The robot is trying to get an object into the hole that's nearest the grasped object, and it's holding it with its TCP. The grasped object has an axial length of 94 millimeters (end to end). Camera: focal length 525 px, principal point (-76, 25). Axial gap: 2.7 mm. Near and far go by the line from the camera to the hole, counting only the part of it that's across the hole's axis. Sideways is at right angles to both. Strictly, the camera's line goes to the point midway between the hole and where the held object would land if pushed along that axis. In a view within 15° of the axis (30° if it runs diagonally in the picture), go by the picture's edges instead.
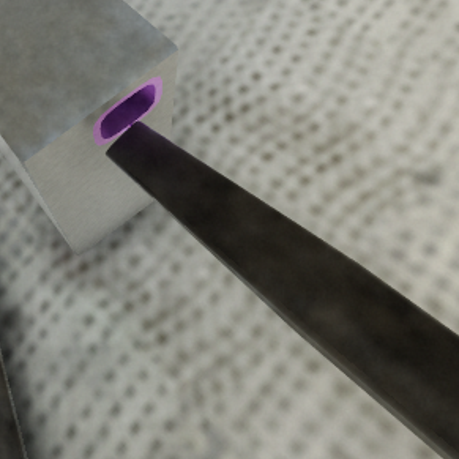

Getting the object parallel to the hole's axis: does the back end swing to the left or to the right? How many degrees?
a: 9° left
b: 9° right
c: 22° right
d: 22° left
a
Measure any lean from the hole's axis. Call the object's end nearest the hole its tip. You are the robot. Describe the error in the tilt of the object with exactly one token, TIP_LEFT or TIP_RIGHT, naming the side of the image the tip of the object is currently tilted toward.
TIP_LEFT
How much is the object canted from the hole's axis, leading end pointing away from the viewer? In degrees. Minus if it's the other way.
3
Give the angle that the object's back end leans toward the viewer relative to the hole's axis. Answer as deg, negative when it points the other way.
3
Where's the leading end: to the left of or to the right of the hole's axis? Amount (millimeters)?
3.0 mm left
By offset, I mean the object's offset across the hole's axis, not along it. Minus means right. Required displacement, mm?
-3.0 mm
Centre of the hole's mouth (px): (128, 112)
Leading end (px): (122, 137)
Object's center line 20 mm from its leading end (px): (266, 251)
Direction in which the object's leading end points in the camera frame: [-0.56, -0.49, 0.67]
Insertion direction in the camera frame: [-0.48, -0.63, 0.62]
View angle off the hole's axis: 72°
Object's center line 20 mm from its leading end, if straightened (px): (246, 270)
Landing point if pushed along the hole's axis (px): (109, 123)
